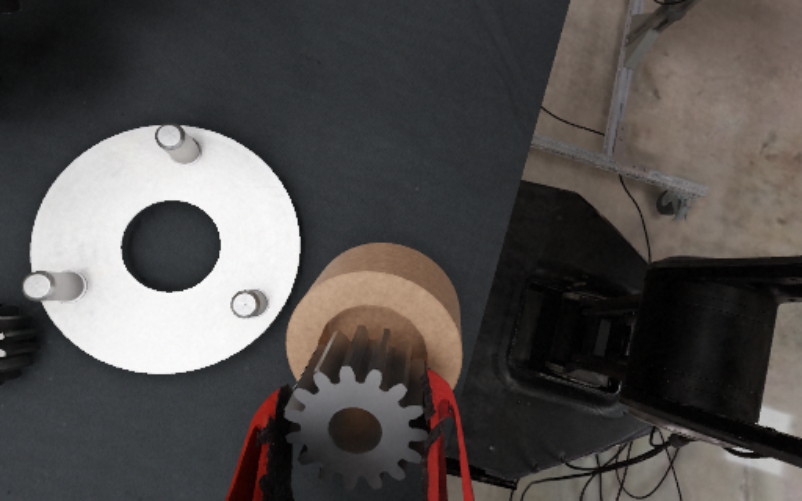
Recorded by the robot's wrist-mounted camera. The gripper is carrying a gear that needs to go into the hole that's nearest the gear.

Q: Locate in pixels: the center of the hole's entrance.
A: [372, 355]
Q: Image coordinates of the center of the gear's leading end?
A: [368, 381]
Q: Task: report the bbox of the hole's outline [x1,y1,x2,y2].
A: [318, 304, 427, 401]
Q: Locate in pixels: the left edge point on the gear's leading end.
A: [308, 363]
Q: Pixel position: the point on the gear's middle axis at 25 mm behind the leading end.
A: [355, 429]
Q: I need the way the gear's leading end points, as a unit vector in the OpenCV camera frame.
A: [0.08, -0.27, 0.96]
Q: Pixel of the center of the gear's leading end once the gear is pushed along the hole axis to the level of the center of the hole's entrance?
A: [378, 346]
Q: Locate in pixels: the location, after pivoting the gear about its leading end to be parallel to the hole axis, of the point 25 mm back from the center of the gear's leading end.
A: [353, 433]
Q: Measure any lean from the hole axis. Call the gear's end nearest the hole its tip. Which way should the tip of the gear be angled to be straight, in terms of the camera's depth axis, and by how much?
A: Toward the camera, 3°
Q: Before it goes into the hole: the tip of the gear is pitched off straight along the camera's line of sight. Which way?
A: Away from the lens
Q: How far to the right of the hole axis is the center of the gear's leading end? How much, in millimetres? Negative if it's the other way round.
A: 1
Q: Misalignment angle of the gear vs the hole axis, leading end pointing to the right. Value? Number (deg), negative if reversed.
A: 0
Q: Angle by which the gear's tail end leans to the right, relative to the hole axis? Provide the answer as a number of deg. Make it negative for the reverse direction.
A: 0
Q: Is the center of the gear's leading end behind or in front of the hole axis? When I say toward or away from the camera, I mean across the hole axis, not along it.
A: In front
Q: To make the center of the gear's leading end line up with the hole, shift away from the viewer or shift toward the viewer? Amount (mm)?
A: Away, 5 mm
